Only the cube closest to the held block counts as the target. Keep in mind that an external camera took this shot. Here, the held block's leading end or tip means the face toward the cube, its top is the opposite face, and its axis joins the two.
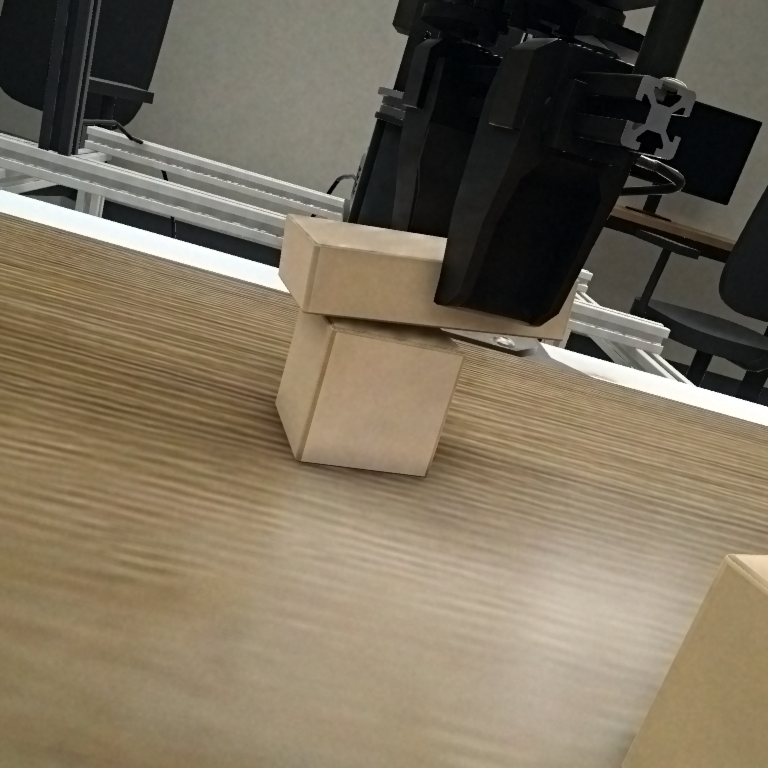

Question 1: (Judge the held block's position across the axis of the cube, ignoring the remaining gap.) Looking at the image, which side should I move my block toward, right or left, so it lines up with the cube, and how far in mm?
Left, 7.3 mm
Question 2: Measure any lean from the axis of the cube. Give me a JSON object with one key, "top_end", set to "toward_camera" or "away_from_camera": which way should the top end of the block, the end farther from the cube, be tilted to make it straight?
{"top_end": "away_from_camera"}
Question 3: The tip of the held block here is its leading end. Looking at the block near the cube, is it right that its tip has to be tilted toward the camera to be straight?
Yes
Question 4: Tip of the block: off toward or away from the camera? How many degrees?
Away, 1.8°
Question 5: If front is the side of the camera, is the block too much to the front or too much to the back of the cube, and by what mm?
Too much to the back, 6.4 mm.
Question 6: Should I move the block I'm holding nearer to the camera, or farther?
I should move it nearer.
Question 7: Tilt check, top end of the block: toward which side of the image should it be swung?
Right
